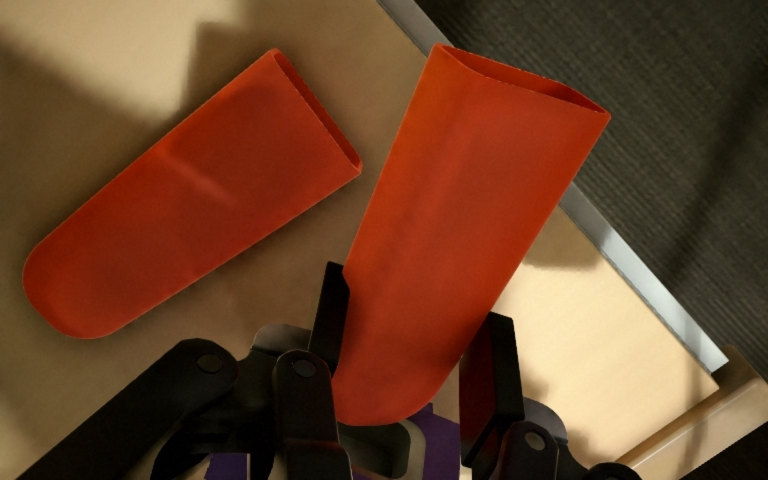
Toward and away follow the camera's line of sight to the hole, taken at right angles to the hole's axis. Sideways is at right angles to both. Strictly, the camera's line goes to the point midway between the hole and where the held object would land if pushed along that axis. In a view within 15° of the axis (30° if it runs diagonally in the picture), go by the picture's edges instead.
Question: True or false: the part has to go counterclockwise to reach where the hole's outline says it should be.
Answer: False.
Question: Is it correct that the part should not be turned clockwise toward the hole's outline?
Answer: No
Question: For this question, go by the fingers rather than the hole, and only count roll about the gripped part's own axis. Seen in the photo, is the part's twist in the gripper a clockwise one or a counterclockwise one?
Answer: It's a counterclockwise twist.
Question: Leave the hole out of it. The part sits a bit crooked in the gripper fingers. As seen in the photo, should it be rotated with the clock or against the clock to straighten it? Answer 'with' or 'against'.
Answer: with
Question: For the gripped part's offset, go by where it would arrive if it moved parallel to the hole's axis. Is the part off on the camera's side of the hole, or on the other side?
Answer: the other side
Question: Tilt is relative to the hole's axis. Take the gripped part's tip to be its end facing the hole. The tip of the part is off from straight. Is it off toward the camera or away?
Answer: toward
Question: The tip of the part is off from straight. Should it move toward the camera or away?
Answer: away
